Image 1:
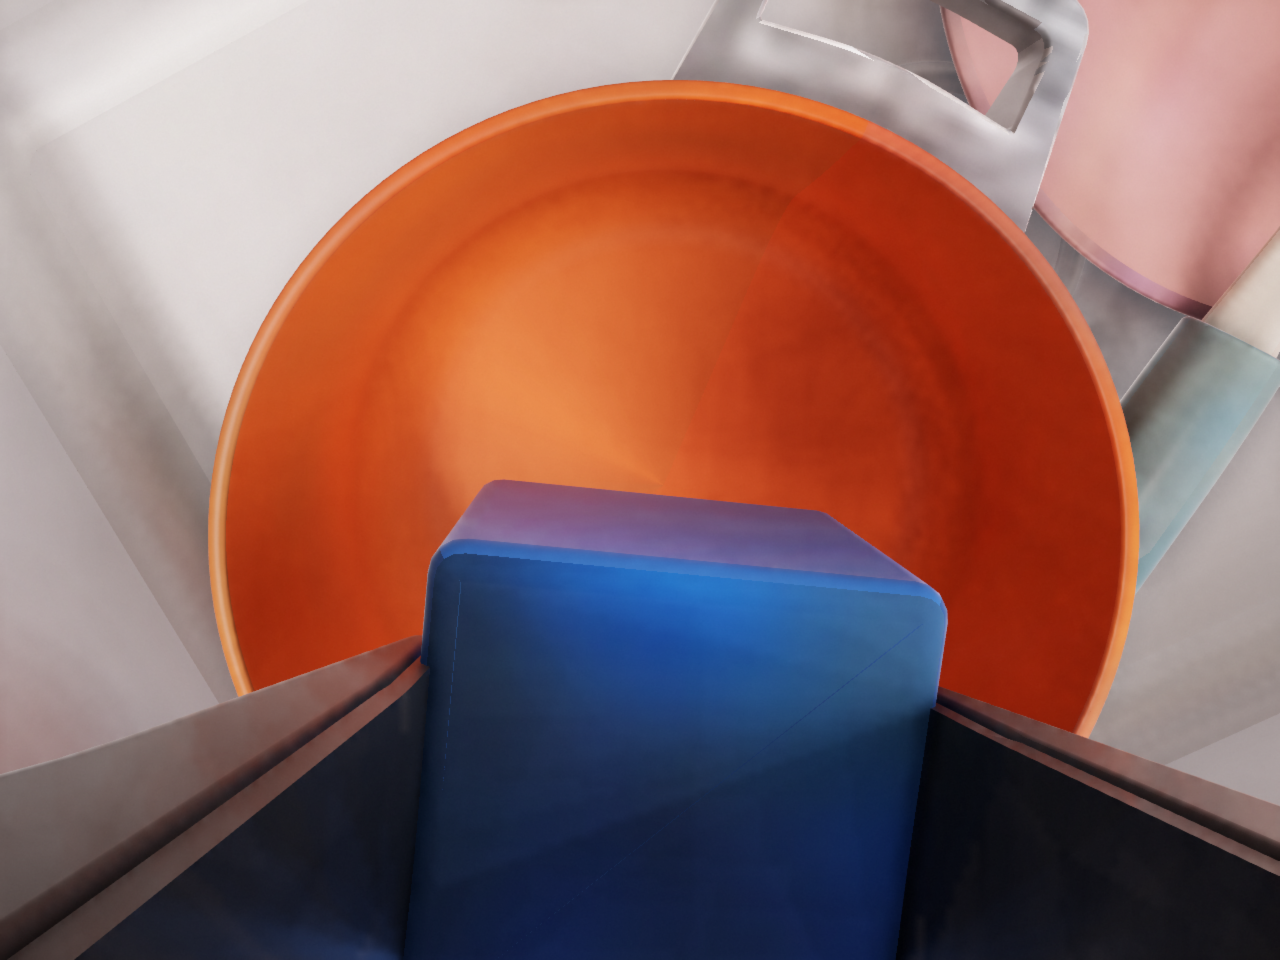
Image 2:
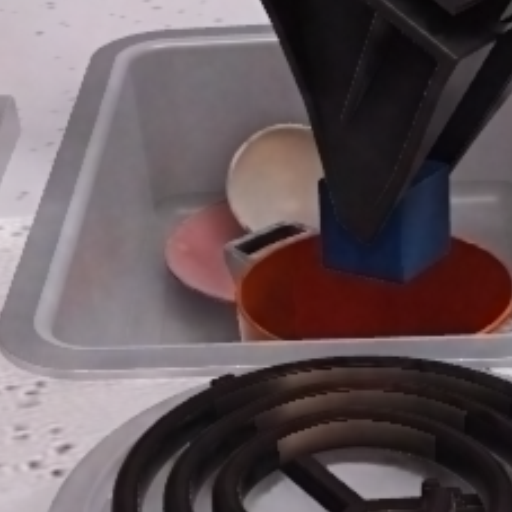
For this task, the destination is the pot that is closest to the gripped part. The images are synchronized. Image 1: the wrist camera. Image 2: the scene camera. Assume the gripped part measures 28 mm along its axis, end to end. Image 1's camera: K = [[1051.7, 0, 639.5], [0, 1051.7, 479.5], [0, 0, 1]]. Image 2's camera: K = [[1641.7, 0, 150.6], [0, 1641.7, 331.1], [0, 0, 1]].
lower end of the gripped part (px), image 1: [641, 665]
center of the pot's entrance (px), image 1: [673, 568]
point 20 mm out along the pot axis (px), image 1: [681, 638]
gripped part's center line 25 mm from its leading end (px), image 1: [664, 796]
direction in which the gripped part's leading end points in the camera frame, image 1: [-0.05, -0.13, 0.99]
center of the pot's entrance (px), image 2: [375, 286]
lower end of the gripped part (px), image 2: [386, 261]
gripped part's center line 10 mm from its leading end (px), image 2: [385, 229]
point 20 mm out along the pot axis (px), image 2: [373, 226]
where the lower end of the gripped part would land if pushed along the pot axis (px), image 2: [387, 294]
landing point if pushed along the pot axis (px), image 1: [641, 623]
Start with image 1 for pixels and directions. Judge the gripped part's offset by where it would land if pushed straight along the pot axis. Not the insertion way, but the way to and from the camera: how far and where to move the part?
5 mm closer to the camera
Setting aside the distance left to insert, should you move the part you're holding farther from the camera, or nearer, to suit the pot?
Nearer
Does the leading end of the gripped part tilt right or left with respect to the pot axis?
left
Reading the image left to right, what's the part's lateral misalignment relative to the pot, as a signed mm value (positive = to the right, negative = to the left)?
-3 mm
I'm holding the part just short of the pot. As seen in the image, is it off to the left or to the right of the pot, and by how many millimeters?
To the left, 3 mm
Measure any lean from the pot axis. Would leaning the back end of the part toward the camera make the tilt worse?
Yes
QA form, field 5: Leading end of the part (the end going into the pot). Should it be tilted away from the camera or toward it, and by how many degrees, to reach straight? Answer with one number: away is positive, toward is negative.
-2°
